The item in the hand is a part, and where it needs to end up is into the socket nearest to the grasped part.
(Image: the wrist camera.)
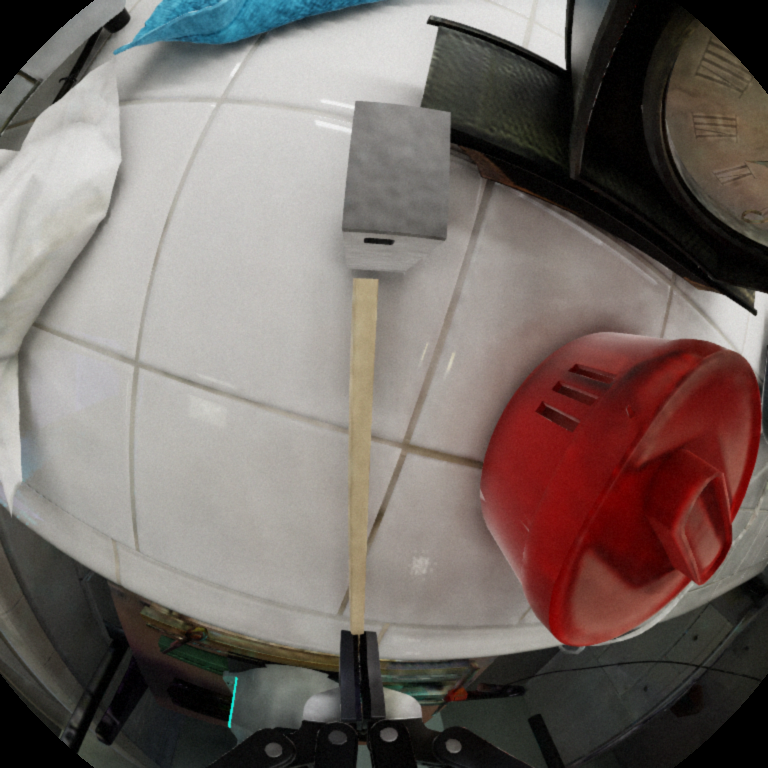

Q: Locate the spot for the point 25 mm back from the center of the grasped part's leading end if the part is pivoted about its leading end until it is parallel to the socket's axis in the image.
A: [358, 406]
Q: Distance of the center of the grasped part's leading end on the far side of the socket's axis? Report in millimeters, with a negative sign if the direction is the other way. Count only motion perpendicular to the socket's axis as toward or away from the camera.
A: -3
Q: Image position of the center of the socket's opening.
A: [379, 241]
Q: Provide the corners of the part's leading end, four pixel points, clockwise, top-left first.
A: [352, 278], [374, 278], [379, 279], [356, 278]
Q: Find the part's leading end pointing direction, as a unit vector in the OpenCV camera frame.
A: [0.06, -0.94, -0.33]
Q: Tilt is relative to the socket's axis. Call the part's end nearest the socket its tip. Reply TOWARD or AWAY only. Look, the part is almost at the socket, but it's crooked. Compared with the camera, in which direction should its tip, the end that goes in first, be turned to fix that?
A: AWAY
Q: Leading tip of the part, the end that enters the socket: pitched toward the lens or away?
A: Toward the lens
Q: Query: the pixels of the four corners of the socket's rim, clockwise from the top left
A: [364, 237], [395, 239], [392, 245], [363, 243]
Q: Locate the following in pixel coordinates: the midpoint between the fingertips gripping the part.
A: [357, 640]
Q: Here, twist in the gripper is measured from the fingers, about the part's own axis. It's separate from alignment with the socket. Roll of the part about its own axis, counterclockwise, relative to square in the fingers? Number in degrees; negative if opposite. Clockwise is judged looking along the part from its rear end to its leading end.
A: -10.5
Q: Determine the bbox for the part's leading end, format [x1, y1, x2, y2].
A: [352, 278, 379, 279]
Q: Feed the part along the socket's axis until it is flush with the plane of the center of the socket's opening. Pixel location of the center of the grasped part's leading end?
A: [368, 237]
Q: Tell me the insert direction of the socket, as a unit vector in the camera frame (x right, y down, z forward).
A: [0.07, -0.98, -0.21]
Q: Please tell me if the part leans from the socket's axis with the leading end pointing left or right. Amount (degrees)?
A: 0.9° left
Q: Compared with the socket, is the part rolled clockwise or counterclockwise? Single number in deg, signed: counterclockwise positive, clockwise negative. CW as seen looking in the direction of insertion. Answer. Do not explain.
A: -10.2
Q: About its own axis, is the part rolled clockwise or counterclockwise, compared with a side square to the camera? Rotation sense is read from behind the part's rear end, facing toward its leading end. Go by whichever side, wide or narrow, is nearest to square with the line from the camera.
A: Clockwise
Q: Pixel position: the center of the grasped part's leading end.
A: [365, 278]
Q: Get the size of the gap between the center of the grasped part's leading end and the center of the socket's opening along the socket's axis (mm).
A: 8
